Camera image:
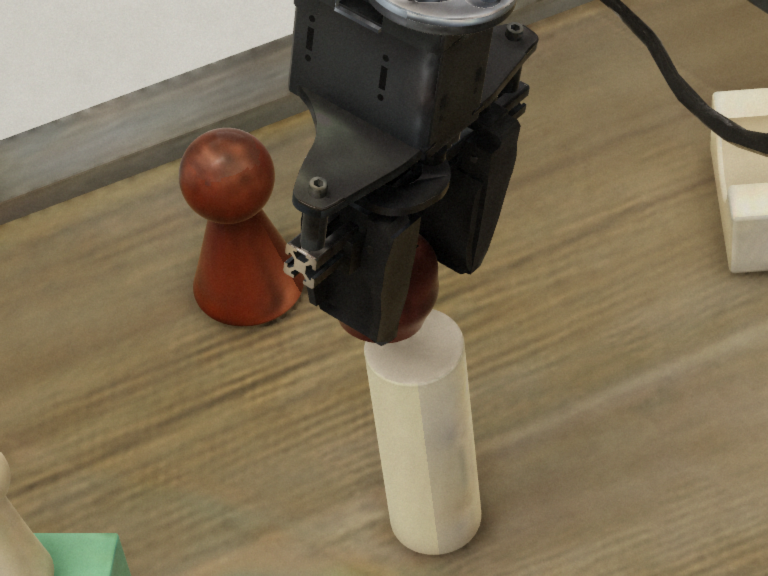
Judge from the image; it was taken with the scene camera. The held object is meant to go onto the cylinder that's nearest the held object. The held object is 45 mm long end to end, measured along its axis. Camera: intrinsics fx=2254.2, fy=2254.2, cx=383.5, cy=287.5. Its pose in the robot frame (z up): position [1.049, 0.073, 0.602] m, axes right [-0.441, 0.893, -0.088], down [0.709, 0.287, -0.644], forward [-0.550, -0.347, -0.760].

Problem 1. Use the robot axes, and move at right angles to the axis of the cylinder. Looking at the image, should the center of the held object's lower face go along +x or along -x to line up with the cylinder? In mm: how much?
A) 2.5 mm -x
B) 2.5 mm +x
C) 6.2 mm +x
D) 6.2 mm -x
A
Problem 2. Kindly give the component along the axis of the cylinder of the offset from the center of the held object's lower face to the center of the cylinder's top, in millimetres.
12.4
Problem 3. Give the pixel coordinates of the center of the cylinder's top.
(413, 344)
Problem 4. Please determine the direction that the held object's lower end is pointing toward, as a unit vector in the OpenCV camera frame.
[-0.04, 0.77, 0.64]
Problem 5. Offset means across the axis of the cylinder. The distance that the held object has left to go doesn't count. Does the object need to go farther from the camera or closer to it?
Closer to the camera, by 2.3 mm.
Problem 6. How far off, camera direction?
2.3 mm too far from the camera.
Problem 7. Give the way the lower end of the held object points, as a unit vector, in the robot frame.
[0.21, -0.04, -0.98]
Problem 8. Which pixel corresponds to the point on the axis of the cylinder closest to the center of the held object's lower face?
(410, 317)
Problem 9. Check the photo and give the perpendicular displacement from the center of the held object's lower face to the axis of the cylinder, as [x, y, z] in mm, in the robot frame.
[-2.5, 8.4, 0.0]
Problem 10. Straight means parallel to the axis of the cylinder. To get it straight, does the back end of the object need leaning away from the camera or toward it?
Toward the camera
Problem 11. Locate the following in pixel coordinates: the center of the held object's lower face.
(380, 314)
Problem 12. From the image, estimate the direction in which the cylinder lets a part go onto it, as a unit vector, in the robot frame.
[0.00, 0.00, -1.00]
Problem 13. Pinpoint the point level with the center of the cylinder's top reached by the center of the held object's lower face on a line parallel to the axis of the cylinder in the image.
(384, 341)
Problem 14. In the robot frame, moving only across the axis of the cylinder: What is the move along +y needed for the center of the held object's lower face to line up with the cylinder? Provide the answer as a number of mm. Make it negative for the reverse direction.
8.4
